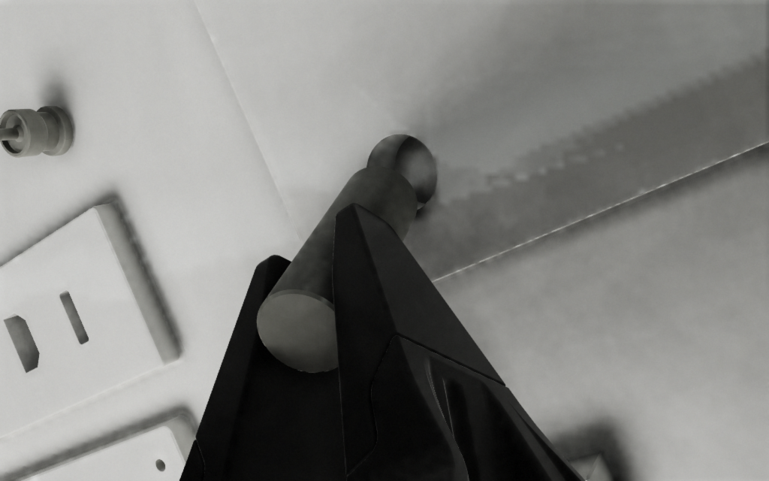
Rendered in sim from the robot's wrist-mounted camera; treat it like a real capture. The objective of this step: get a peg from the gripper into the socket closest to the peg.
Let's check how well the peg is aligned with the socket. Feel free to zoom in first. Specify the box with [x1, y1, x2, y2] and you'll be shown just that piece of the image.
[130, 70, 530, 470]
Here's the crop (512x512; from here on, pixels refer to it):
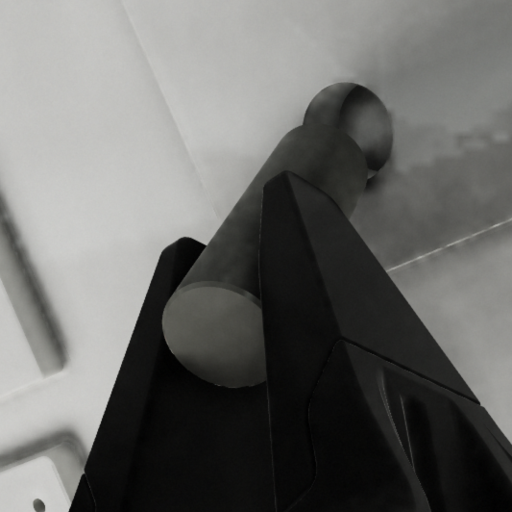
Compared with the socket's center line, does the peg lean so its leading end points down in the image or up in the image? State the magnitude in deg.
up, 20°
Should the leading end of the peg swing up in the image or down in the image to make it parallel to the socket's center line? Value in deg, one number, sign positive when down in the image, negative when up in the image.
20
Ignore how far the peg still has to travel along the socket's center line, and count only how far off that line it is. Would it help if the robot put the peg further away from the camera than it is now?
No
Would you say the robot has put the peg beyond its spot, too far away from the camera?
Yes
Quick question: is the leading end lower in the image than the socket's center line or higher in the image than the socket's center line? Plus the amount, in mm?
lower, 4.3 mm
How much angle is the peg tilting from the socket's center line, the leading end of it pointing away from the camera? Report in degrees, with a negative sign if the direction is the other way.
7
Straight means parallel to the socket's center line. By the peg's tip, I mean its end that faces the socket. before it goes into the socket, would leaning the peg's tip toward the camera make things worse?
no
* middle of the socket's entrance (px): (346, 133)
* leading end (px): (321, 166)
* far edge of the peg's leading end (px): (279, 179)
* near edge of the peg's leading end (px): (364, 153)
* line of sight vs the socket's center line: 27°
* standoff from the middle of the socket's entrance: 4.3 mm
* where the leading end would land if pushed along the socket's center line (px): (333, 163)
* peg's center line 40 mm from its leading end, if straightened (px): (178, 208)
